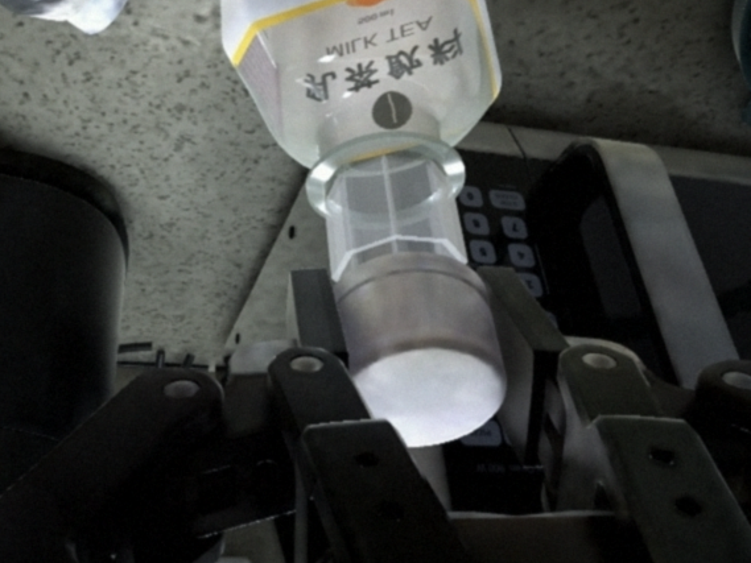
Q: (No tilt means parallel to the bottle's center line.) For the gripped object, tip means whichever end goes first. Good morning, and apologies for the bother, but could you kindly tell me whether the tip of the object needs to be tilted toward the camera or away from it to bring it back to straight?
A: Toward
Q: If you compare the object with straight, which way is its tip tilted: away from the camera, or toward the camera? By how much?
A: Away from the camera, 13 degrees
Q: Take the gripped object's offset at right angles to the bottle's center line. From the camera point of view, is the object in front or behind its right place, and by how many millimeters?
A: Behind, 3.4 mm
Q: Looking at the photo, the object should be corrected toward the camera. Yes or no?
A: Yes
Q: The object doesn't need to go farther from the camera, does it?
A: No, it doesn't.
